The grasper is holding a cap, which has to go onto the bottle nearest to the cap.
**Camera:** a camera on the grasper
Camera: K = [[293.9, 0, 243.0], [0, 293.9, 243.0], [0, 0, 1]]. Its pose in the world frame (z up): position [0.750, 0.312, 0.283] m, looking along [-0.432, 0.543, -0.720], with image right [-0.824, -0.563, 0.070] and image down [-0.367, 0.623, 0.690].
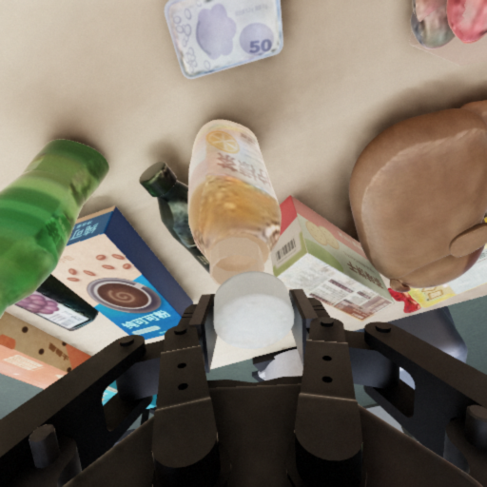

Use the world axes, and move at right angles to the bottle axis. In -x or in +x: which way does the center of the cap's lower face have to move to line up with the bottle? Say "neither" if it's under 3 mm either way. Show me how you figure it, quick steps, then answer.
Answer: Move right ≈ -6.4 mm, along [-0.79, -0.61, 0.00]
Move away from the camera ≈ 7.7 mm, along [-0.61, 0.79, 0.00]
x: -6.4 × -0.79 + 7.7 × -0.61 = 0.4 mm
=> neither

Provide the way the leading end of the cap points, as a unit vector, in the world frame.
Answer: [-0.09, 0.15, -0.98]

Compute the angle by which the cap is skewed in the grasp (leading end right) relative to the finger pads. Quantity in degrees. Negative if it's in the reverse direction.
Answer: -4

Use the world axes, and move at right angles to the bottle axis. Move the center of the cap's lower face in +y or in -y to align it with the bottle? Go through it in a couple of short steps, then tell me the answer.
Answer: Move right ≈ -6.4 mm, along [-0.79, -0.61, 0.00]
Move away from the camera ≈ 7.7 mm, along [-0.61, 0.79, 0.00]
y: -6.4 × -0.61 + 7.7 × 0.79 = 10.0 mm
=> +y

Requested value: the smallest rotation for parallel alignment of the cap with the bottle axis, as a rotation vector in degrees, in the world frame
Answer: [-8, -5, 0]

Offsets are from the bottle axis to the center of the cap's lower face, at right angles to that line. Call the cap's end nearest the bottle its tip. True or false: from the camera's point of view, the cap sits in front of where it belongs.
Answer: True

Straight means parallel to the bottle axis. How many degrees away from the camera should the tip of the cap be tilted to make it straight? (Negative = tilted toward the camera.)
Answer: -10°

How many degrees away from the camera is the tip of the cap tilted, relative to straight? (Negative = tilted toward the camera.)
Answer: 10°
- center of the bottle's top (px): (237, 272)
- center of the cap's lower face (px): (251, 299)
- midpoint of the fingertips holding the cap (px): (253, 313)
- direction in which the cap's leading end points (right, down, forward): [-0.07, -0.55, 0.83]
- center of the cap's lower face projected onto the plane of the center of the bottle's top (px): (247, 263)
